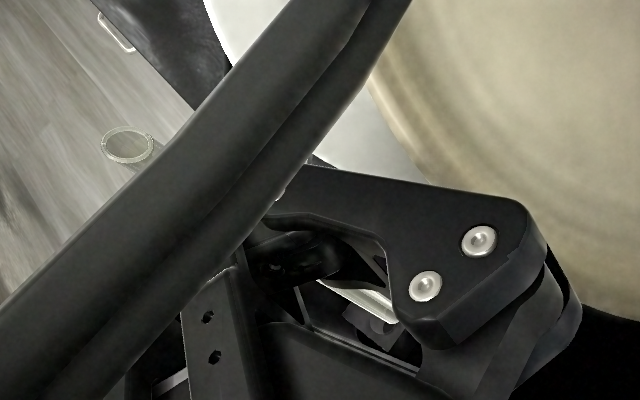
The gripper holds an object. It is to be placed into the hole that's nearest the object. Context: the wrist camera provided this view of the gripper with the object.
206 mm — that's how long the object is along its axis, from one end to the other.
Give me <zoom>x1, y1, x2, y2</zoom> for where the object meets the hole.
<zoom>340, 260, 440, 360</zoom>
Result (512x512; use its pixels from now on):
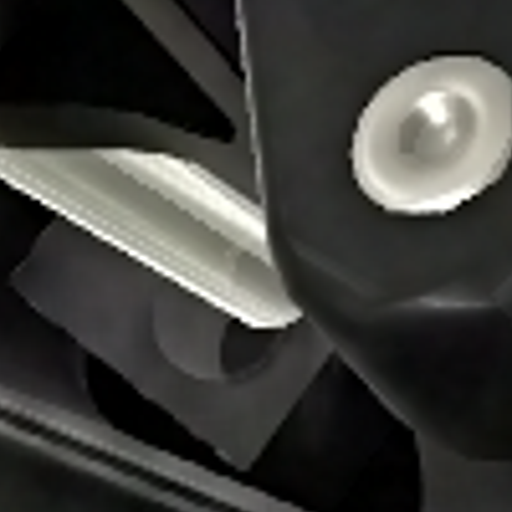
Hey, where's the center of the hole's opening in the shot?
(220, 311)
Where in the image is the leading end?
(271, 277)
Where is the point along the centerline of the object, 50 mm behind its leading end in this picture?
(87, 159)
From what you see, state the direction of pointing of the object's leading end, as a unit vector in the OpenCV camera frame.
[0.41, 0.35, 0.84]
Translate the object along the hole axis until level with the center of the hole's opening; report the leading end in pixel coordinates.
(295, 293)
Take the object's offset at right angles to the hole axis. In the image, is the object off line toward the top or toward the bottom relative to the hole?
Toward the top
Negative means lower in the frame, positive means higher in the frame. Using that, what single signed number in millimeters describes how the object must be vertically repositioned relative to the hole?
-1.0 mm
